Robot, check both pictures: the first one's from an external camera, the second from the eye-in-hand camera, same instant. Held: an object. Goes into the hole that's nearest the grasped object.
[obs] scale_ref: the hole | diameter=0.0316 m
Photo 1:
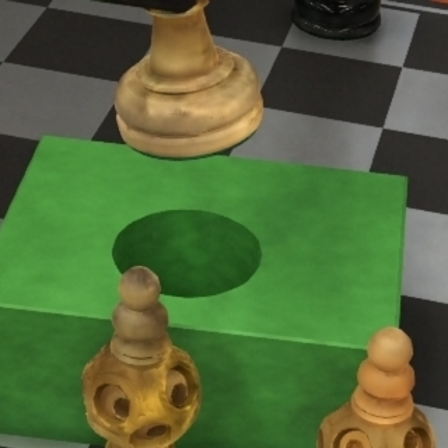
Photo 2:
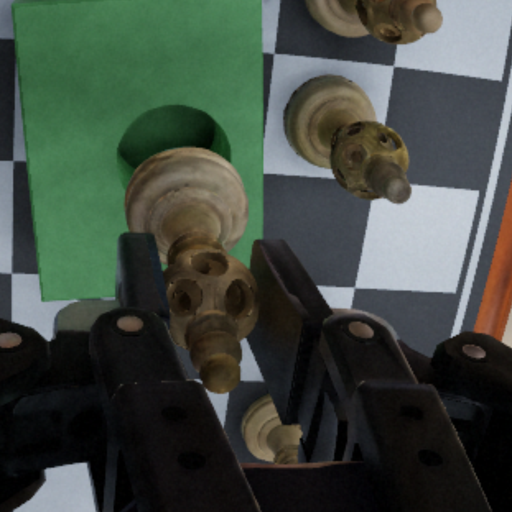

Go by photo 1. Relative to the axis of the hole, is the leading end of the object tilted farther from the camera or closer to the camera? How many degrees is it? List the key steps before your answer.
If it were straight, the object would be seen about 59° from end-on
It's seen about 62° from end-on
Its rear end leans 62 - 59 = 3° farther from the camera, so its leading end points closer to the camera
=> 3° closer
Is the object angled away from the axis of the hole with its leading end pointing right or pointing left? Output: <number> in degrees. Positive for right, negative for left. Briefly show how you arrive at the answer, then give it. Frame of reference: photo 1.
Leading end at (191,125)
20 mm back along its center line: (179,31)
If it were straight, that would be at (194,33)
The difference has a component of 15.1 px left
At about 5.3 px/mm, that's 15.1 / 5.3 = 2.8 mm
Its rear end leans asin(2.8 / 20) = 8° that way, so its leading end points right
=> 8
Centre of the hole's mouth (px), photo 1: (187,251)
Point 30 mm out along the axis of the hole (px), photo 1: (191,129)
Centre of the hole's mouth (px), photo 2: (174,160)
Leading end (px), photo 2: (184,198)
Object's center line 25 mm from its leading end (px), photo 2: (194,254)
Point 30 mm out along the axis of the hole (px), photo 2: (185,197)
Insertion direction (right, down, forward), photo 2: [-0.02, -0.47, 0.88]
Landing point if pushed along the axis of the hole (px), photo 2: (172,160)
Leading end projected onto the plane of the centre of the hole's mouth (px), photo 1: (188,250)
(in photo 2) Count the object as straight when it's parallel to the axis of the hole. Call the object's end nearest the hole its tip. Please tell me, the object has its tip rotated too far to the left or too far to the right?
Too far to the right.
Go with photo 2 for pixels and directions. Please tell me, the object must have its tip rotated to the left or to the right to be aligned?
To the left.
